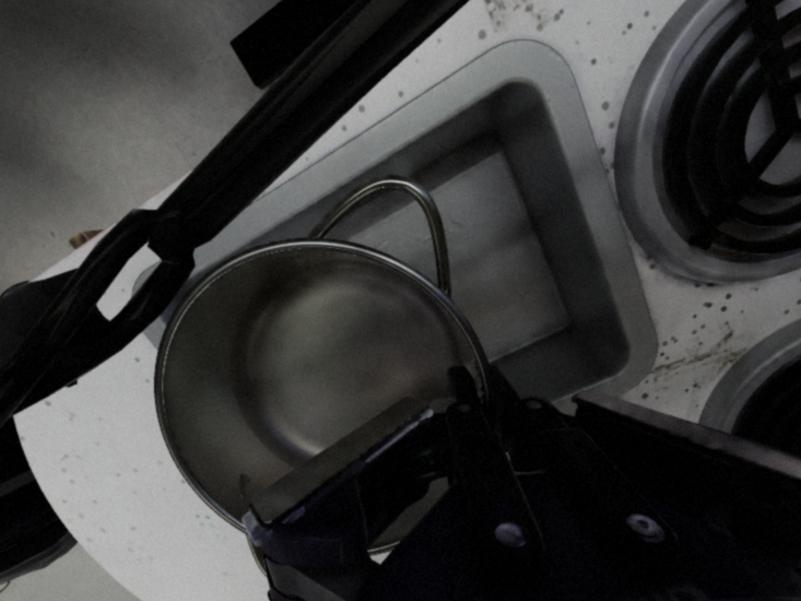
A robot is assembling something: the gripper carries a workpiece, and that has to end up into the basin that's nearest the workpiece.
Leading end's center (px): (352, 371)
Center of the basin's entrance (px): (395, 335)
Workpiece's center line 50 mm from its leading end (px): (331, 405)
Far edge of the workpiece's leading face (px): (326, 453)
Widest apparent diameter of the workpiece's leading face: 195 px
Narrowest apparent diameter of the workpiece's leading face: 182 px
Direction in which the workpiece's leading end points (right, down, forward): [0.03, -0.26, 0.97]
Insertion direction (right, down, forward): [0.03, -0.38, 0.92]
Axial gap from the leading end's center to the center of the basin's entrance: 16.2 mm
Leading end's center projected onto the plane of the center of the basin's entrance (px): (357, 359)
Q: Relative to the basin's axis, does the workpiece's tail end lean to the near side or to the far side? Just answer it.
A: Near side
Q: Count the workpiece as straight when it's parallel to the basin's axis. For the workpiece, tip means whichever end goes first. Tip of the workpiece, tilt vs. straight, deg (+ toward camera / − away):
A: -7°
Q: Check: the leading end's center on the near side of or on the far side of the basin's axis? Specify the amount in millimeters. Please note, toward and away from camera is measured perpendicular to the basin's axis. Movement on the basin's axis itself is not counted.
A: Far side, 20.9 mm
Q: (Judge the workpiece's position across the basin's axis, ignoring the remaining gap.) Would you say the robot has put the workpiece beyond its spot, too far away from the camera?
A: Yes
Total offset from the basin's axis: 26.3 mm
